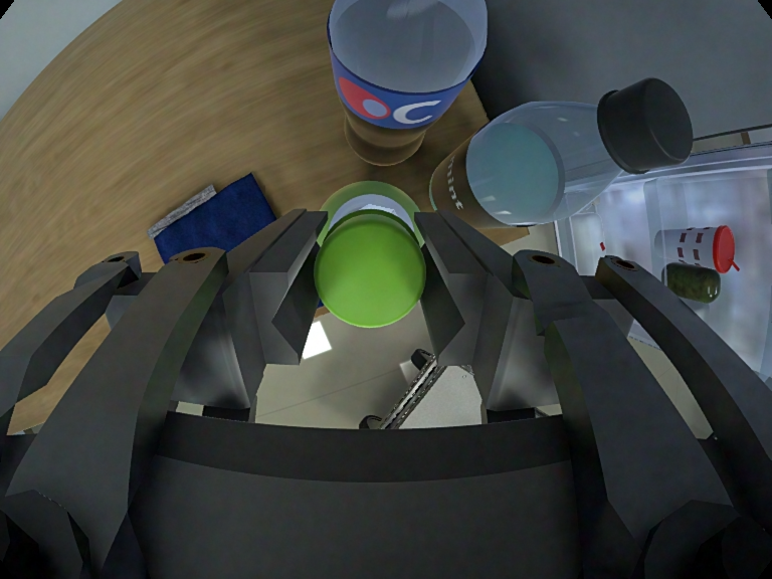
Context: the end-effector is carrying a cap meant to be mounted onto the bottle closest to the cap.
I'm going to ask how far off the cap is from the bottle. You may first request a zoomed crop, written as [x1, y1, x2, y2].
[280, 180, 450, 350]
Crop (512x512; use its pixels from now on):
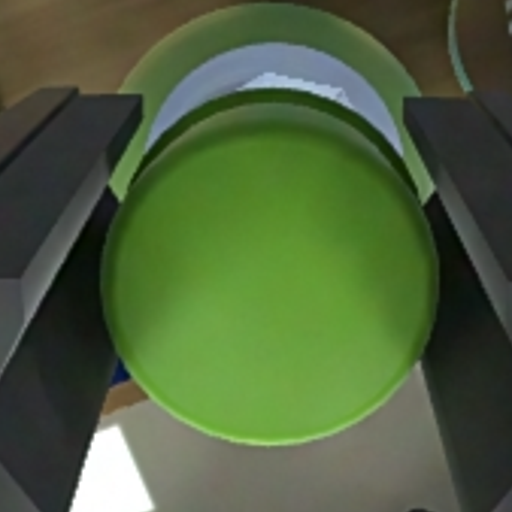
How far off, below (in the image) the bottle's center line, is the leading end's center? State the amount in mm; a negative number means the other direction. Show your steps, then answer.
Leading end at (272, 239), bottle at (283, 172)
Gap along the axis ≈ 24.5 mm
Pushed straight on, it lands at (266, 226)
Its miss has a component of 54.4 px toward the bottom of the picture
Scale that way ≈ 7.5 px/mm
Offset = 54.4 / 7.5 = 7.3 mm
Answer: +7.3
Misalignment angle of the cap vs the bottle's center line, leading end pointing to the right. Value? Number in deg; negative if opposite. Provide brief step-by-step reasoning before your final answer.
Leading end at (272, 239)
20 mm back along its center line: (269, 285)
If it were straight, that would be at (278, 254)
The difference has a component of 9.4 px to the left
At about 11.34 px/mm, that's 9.4 / 11.34 = 0.8 mm
Its tail end leans asin(0.8 / 20) = 2° that way, so its leading end points to the right
Answer: +2
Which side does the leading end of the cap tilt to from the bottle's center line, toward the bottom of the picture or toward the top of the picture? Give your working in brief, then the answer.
Leading end at (272, 239)
20 mm back along its center line: (269, 285)
If it were straight, that would be at (278, 254)
The difference has a component of 31.1 px toward the bottom of the picture
At about 11.28 px/mm, that's 31.1 / 11.28 = 2.8 mm
Its tail end leans asin(2.8 / 20) = 8° that way, so its leading end points toward the top of the picture
Answer: up
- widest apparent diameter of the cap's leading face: 302 px
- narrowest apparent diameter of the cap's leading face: 293 px
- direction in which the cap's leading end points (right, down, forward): [-0.03, -0.29, 0.96]
